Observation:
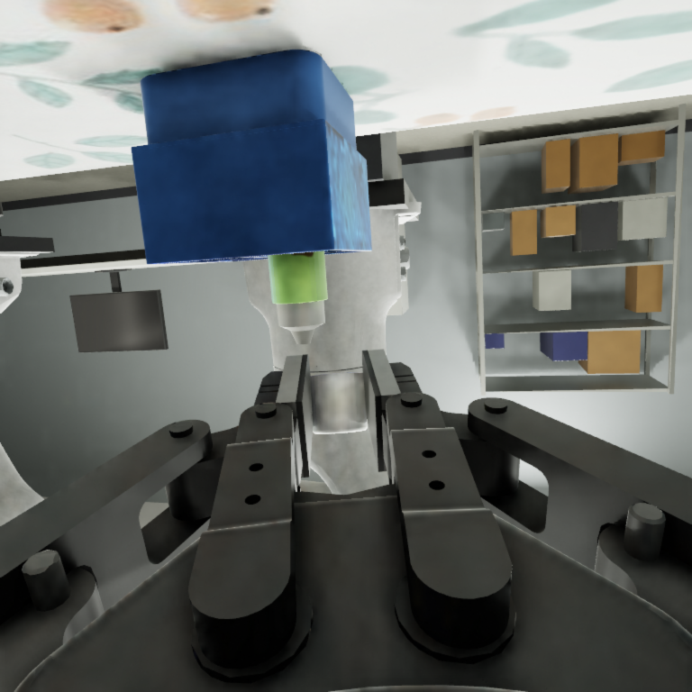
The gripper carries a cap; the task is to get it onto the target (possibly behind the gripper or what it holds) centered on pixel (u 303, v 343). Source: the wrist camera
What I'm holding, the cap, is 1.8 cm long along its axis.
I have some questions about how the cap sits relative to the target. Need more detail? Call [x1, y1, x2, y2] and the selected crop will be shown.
[280, 330, 420, 470]
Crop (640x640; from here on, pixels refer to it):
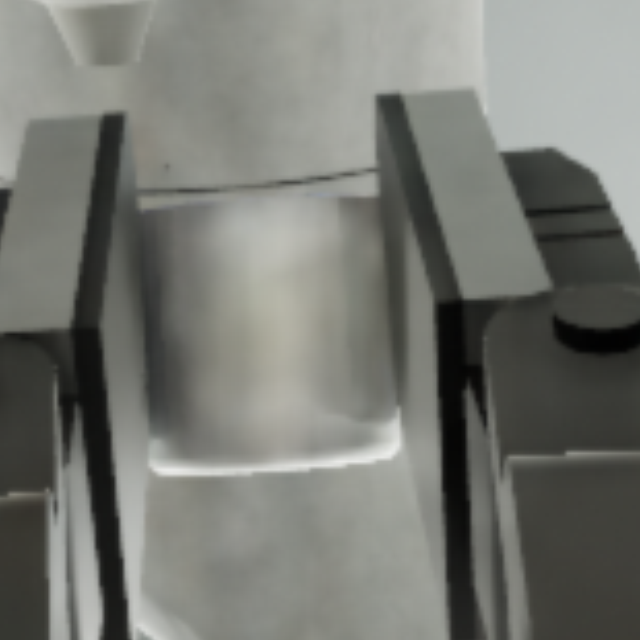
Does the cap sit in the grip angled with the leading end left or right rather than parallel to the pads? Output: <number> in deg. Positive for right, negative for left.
0
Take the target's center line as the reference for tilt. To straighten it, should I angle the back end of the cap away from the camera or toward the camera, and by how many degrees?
Away from the camera, 16 degrees
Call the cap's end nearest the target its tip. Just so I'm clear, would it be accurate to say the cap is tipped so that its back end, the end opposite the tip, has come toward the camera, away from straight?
Yes
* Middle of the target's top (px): (107, 61)
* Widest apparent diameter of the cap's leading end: 251 px
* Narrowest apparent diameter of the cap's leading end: 16 px
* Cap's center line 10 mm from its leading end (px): (266, 345)
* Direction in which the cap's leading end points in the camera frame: [-0.07, -0.99, 0.12]
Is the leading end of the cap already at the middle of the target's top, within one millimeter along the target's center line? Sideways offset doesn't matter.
No
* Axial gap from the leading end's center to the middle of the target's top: 10.9 mm
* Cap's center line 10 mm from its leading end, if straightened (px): (267, 340)
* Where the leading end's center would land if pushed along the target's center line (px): (245, 55)
